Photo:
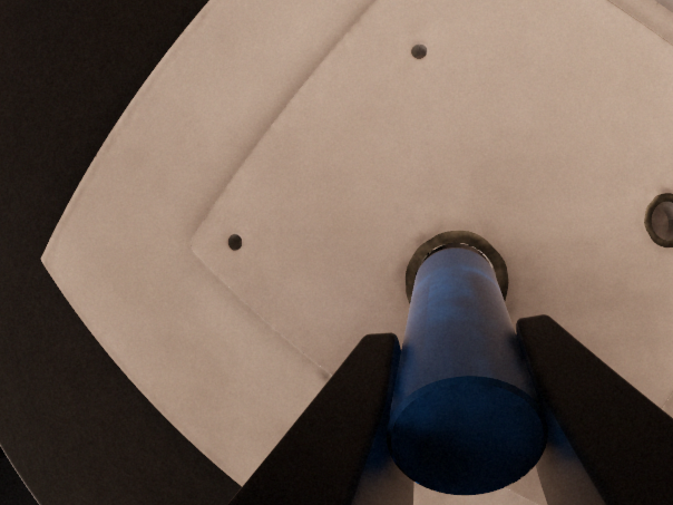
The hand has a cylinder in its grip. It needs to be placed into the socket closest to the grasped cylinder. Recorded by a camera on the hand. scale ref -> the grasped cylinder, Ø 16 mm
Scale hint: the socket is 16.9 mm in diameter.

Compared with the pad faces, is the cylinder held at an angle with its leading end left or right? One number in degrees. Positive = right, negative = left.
0
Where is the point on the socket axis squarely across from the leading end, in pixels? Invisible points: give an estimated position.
(455, 285)
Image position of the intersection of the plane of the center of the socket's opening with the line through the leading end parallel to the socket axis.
(455, 283)
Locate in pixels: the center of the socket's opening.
(455, 283)
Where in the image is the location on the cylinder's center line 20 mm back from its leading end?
(458, 328)
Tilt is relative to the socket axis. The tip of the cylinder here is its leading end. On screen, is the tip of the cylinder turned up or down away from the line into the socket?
up
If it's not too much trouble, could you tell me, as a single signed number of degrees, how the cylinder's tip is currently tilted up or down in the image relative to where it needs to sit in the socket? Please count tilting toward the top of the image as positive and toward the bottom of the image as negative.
+15°
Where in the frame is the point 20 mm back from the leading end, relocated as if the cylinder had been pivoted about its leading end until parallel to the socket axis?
(454, 294)
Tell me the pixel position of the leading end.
(455, 285)
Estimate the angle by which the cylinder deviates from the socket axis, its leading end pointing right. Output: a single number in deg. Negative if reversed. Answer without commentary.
-2
